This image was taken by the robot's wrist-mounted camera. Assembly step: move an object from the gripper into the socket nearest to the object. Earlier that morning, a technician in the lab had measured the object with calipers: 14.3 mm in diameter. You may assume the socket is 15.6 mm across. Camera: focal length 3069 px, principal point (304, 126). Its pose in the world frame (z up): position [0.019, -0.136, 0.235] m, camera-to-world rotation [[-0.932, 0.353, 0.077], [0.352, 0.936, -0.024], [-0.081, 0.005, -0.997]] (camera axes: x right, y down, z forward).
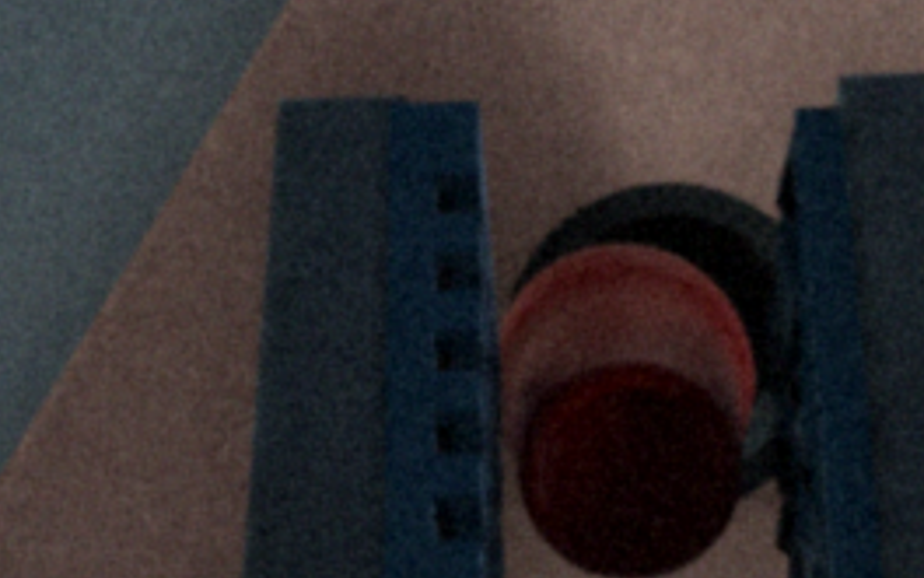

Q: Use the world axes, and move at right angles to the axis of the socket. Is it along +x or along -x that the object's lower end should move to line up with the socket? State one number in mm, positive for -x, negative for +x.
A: +3.0
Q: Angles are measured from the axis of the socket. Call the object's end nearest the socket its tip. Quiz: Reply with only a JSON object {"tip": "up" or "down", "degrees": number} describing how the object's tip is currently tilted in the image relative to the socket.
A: {"tip": "up", "degrees": 4}
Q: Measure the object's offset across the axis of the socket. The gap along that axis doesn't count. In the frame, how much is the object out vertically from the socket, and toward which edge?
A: 0.6 mm, toward the bottom edge
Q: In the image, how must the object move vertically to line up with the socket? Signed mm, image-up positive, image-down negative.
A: +0.6 mm
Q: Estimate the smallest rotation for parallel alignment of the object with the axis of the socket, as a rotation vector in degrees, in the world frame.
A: [3, -2, 0]
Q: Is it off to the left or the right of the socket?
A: left
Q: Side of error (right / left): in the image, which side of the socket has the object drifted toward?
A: Left
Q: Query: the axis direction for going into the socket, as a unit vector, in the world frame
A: [0.00, 0.00, -1.00]
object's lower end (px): (621, 370)
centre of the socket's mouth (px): (669, 348)
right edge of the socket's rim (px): (804, 349)
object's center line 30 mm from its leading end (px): (629, 465)
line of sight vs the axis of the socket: 5°
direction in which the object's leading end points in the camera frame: [0.09, -0.07, 0.99]
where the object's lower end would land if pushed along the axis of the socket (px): (618, 358)
